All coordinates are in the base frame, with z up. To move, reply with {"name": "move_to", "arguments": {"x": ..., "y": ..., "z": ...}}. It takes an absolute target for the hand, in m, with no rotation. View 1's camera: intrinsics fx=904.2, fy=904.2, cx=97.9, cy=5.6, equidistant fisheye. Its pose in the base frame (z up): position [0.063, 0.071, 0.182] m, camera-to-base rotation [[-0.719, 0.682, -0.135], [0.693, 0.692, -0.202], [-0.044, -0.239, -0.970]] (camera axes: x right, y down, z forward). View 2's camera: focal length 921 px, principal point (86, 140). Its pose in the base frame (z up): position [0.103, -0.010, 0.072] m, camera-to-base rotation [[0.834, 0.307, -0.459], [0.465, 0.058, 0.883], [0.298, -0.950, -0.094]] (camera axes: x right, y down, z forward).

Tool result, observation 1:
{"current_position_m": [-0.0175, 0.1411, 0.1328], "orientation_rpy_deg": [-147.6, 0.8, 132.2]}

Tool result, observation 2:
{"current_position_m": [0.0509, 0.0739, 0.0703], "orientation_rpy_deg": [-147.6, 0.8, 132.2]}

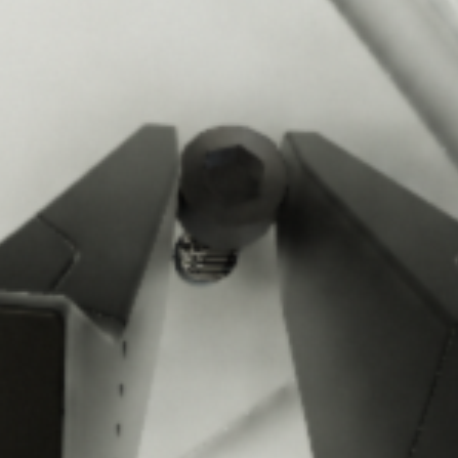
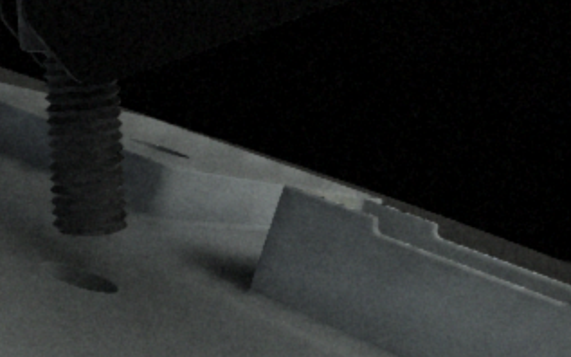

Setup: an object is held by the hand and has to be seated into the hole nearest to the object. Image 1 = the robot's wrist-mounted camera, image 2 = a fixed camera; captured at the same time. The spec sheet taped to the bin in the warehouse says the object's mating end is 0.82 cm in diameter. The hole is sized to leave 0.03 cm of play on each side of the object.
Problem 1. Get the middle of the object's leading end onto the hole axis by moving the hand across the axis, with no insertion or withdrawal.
{"name": "move_to", "arguments": {"x": 0.0514, "y": 0.0741, "z": 0.0703}}

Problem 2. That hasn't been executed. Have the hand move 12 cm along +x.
{"name": "move_to", "arguments": {"x": 0.1709, "y": 0.0739, "z": 0.0703}}
